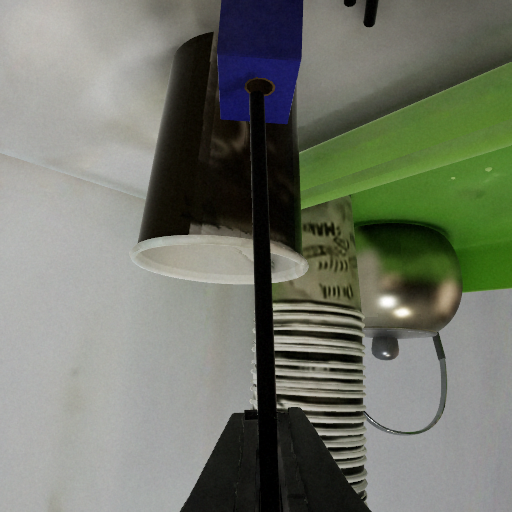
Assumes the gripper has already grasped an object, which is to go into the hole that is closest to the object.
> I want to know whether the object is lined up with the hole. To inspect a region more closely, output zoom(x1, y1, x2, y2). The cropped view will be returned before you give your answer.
zoom(150, 20, 350, 220)
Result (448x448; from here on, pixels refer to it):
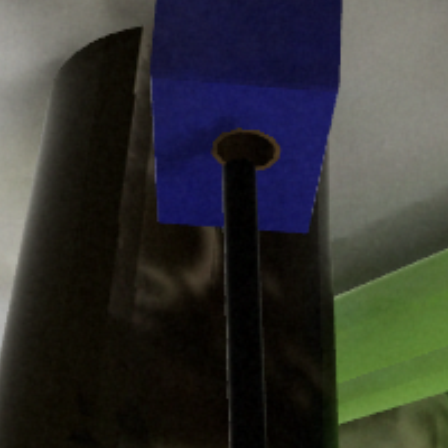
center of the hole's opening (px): (245, 150)
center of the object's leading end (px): (238, 169)
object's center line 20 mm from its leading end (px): (243, 310)
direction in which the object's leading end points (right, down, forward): [-0.03, -0.94, 0.33]
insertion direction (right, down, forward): [0.05, -0.97, 0.25]
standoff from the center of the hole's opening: 7 mm
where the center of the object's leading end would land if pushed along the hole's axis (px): (241, 121)
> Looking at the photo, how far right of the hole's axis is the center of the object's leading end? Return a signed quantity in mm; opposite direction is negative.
-1
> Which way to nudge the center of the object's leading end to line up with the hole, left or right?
right
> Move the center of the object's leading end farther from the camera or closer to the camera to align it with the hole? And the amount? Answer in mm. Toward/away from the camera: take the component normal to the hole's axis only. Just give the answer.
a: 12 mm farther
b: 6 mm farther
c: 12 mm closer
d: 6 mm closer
b
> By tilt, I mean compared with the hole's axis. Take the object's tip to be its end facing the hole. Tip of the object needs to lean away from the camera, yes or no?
No
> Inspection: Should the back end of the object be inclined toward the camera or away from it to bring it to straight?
The back end should be inclined 5° away from the camera.
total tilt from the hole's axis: 7 deg
